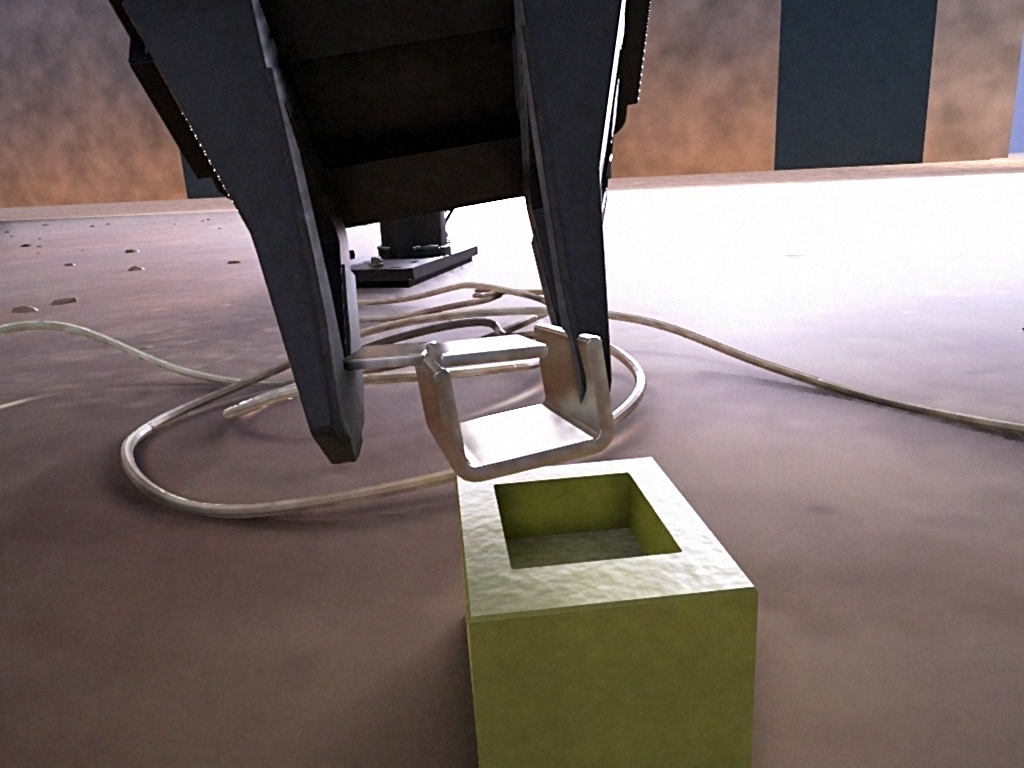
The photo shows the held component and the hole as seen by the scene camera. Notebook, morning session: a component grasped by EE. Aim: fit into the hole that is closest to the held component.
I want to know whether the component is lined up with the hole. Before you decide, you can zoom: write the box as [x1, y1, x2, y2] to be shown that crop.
[320, 178, 910, 768]
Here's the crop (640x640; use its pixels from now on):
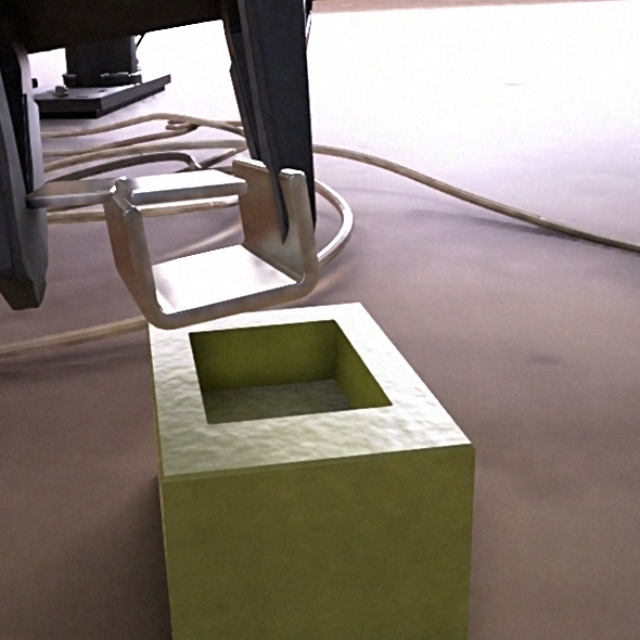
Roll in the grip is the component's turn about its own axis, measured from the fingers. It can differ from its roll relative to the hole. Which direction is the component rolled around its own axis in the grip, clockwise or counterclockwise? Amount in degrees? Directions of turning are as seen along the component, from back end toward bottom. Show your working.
Across its bottom, its midline runs from (137, 307) to (283, 273)
Square in the fingers, that would run from (136, 304) to (286, 275)
So it's rolled about 9° counterclockwise
Answer: counterclockwise, 9°
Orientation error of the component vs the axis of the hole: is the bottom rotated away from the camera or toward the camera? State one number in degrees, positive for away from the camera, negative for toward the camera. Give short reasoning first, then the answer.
If it were straight, the component would be seen about 69° from end-on
It's seen about 75° from end-on
Its back end leans 75 - 69 = 6° away from the camera, so its bottom points toward the camera
Answer: -6
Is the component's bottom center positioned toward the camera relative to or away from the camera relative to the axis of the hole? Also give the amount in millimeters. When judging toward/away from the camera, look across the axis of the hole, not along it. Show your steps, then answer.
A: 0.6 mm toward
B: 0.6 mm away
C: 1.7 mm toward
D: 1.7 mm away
Bottom at (211, 290), hole at (279, 365)
Gap along the axis ≈ 13.1 mm
Pushed straight in, it lands at (215, 365)
Its miss has a component of 1.7 px away from the camera
Scale that way ≈ 2.73 px/mm
Offset = 1.7 / 2.73 = 0.6 mm
Answer: B
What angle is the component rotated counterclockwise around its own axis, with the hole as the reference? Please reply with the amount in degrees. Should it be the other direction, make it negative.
8
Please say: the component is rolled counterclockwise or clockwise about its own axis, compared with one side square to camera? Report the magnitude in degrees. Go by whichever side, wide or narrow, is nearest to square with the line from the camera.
counterclockwise, 11°
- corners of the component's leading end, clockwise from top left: (124, 285), (255, 255), (318, 295), (153, 335)
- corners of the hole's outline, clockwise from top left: (187, 332), (334, 318), (394, 405), (207, 424)
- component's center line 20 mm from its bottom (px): (189, 166)
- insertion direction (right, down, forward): [0.05, 0.96, 0.27]
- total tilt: 9°
